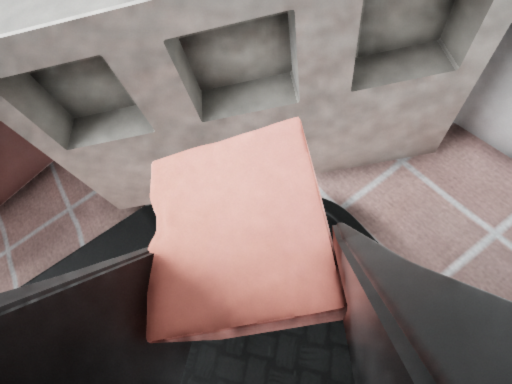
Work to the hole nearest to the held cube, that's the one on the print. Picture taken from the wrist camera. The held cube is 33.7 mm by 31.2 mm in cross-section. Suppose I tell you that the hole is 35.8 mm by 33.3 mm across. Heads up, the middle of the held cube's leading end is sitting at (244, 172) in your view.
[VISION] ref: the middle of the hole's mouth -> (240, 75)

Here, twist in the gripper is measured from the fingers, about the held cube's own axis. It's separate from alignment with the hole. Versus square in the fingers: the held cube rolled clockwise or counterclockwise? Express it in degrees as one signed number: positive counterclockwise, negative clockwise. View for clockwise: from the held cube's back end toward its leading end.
+4
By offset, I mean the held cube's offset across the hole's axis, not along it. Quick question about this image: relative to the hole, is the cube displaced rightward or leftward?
It's displaced leftward.
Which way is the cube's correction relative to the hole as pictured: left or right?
Right
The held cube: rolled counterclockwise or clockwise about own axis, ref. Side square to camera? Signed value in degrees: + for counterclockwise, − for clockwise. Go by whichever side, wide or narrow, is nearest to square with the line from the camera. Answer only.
+15
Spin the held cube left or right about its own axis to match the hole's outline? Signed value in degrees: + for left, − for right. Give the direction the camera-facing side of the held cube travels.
-8
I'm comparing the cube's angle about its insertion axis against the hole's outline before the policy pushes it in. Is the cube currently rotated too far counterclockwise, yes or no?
Yes.
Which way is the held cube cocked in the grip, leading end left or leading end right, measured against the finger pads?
left
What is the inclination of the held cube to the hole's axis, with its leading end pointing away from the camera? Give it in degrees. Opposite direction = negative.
-2
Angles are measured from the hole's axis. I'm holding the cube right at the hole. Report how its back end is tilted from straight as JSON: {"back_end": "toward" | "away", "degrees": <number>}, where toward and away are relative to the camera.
{"back_end": "away", "degrees": 2}
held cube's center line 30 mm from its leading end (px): (261, 294)
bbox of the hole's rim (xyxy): [162, 9, 300, 122]
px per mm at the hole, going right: 3.2
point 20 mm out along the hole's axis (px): (246, 124)
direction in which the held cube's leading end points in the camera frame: [-0.13, -0.88, 0.45]
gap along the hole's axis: 35.6 mm
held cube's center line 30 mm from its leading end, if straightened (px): (257, 294)
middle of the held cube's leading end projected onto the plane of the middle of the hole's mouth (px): (234, 75)
